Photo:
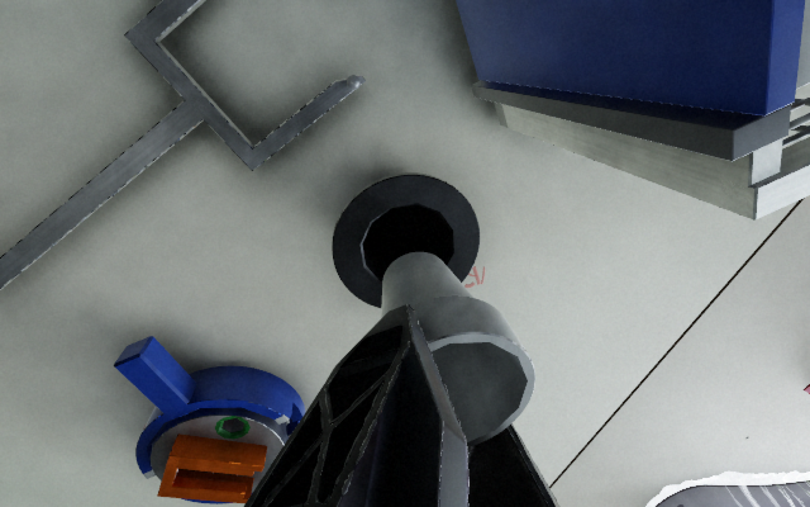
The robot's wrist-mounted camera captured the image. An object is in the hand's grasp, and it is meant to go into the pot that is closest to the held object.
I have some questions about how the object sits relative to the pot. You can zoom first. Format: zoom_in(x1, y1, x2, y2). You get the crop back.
zoom_in(270, 130, 610, 470)
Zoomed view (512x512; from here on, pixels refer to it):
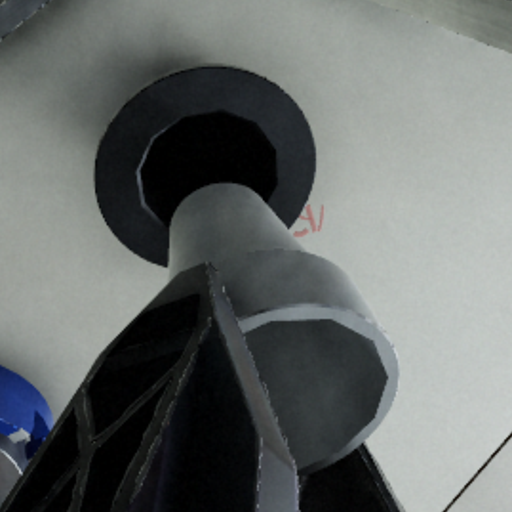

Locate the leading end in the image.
[220, 226]

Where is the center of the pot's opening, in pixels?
[208, 178]

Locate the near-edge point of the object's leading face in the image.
[203, 185]

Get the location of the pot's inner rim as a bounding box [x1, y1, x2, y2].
[140, 113, 274, 237]

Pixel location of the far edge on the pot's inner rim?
[230, 232]

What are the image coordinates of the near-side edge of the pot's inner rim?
[184, 118]

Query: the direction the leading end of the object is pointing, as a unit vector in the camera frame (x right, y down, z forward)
[-0.16, -0.47, 0.87]

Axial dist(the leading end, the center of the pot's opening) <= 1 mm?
no

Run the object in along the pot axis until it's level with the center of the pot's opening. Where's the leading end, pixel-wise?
[205, 189]

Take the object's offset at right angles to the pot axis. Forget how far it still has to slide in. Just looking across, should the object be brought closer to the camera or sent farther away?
closer

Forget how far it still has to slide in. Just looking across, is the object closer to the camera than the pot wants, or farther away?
farther away
